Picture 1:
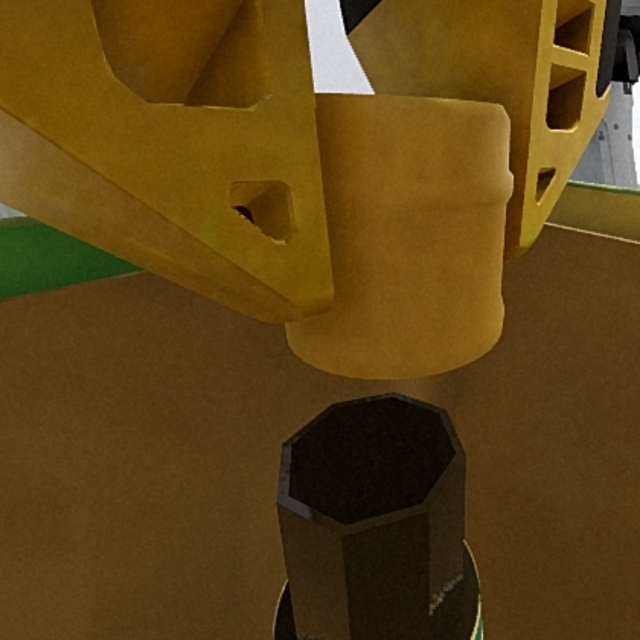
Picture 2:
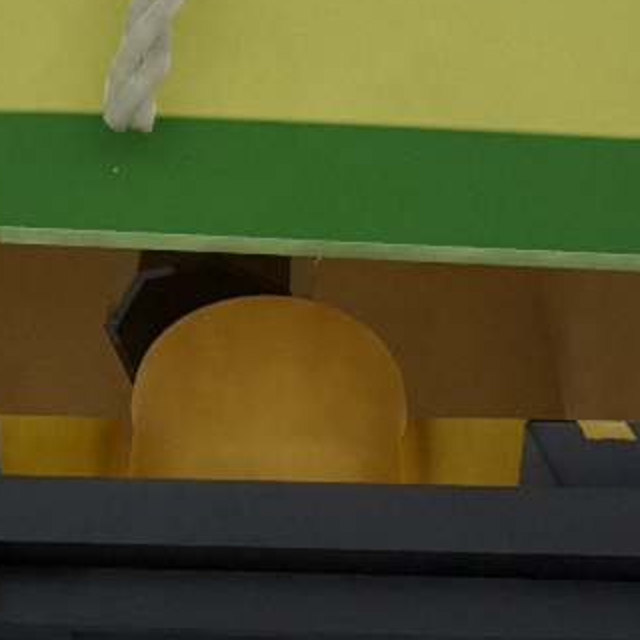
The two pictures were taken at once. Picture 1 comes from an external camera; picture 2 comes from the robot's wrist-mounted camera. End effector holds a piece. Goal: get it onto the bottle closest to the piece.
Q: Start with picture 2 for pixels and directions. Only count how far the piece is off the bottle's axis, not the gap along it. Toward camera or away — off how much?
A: 5 mm toward the camera.
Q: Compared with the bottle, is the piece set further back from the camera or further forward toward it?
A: Further forward
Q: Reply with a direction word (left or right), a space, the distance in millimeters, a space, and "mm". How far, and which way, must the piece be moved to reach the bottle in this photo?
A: left 9 mm
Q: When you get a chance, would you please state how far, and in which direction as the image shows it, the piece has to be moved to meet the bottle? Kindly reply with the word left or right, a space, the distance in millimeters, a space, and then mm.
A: left 9 mm
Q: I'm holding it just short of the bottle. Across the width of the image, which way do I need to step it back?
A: To the left.
